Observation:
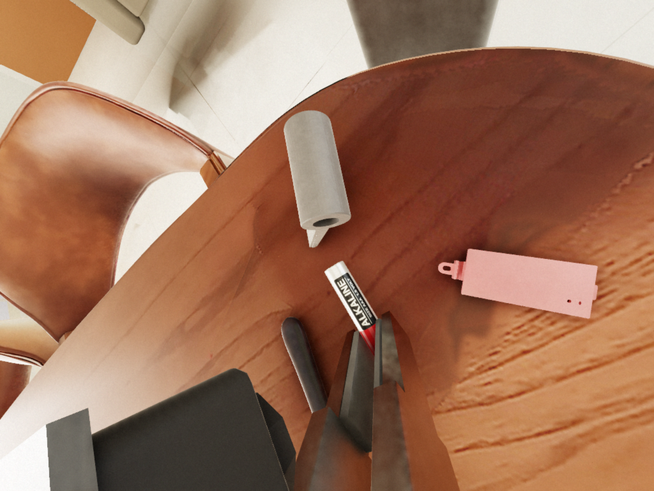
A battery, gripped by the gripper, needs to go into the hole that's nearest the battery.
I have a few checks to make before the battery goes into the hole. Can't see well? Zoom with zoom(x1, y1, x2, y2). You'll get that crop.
zoom(240, 170, 430, 360)
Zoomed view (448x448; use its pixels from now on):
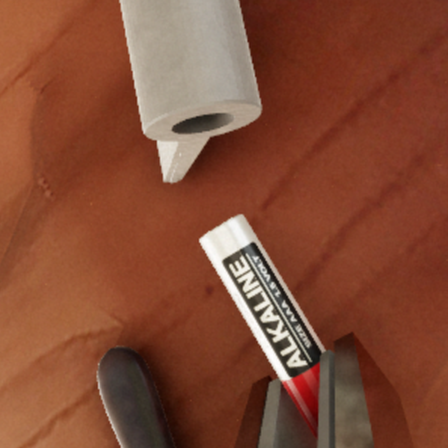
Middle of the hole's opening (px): (203, 124)
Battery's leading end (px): (220, 226)
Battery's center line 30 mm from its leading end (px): (300, 360)
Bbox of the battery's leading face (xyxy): [197, 212, 241, 239]
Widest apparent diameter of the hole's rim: 65 px
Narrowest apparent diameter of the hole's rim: 17 px
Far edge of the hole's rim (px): (204, 131)
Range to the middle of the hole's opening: 10.9 cm
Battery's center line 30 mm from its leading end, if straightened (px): (250, 380)
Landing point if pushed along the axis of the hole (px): (200, 128)

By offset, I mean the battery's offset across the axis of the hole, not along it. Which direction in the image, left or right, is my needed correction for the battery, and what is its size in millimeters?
Right, 1 mm

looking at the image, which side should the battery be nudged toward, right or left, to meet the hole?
right

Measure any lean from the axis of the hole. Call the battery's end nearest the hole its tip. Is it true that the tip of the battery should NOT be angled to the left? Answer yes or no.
yes

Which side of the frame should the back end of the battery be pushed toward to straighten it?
Left

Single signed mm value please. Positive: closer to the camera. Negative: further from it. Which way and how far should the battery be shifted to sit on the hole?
3
